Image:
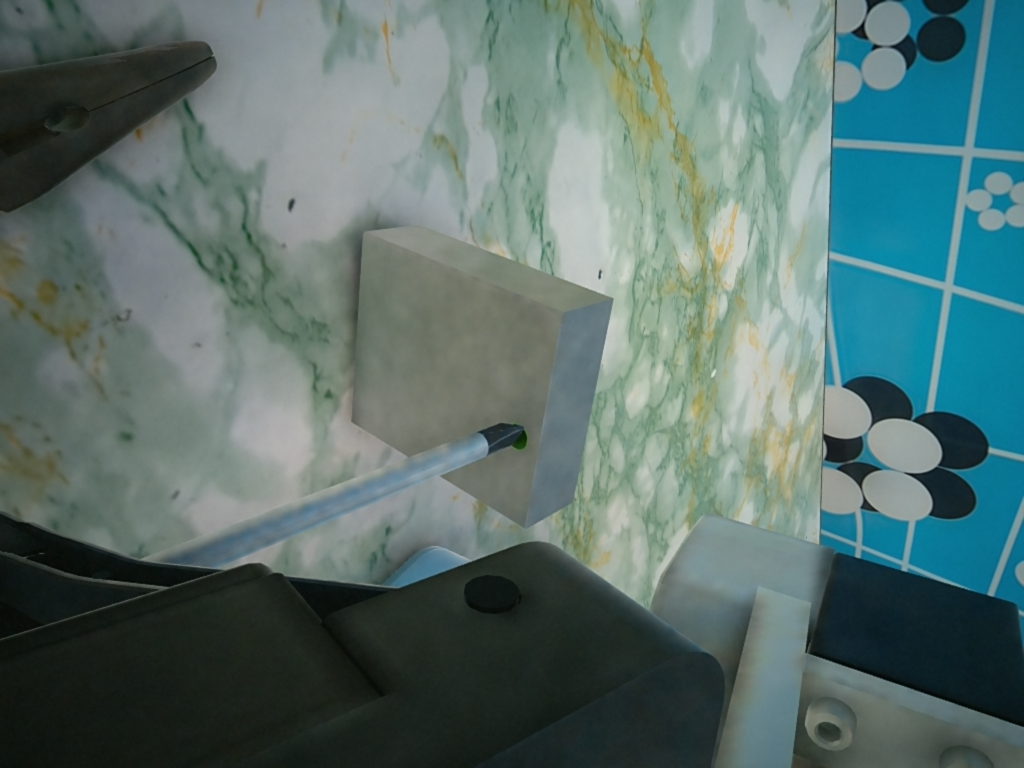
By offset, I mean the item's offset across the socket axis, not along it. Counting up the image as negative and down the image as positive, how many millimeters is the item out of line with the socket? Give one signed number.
-1.5 mm
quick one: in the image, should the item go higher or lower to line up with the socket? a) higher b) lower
b
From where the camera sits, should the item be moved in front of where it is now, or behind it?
behind
